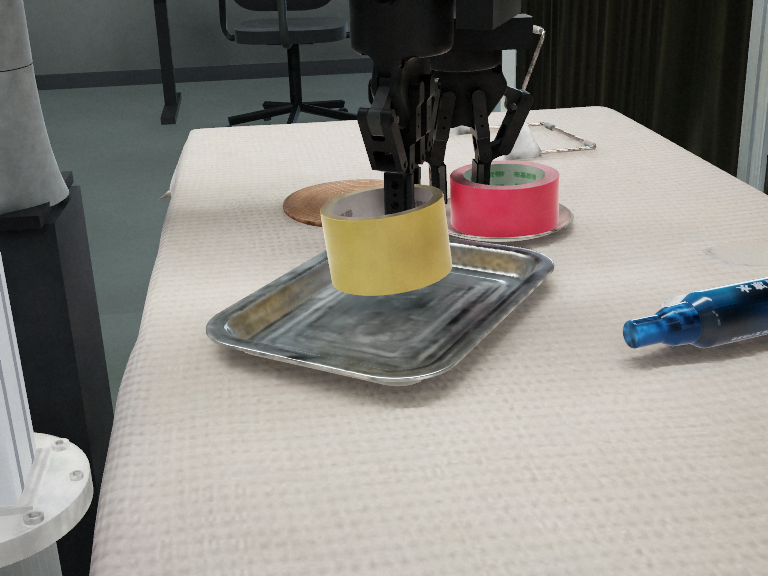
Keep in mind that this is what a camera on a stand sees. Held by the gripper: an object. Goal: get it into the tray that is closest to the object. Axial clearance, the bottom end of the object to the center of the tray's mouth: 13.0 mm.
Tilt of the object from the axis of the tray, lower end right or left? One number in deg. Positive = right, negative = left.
6

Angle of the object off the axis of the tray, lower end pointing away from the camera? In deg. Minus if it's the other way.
-2

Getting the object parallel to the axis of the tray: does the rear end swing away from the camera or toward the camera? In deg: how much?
toward, 2 degrees

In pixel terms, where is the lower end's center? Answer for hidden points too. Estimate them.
(392, 273)

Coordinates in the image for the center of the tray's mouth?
(391, 290)

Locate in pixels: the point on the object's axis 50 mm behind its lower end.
(382, 209)

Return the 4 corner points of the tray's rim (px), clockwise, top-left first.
(206, 330), (372, 230), (548, 256), (417, 376)

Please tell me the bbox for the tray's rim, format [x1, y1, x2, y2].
[206, 230, 548, 376]

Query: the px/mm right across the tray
1.3

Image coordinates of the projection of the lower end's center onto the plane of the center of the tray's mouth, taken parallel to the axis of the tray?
(392, 289)

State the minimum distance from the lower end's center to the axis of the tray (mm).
3.2 mm
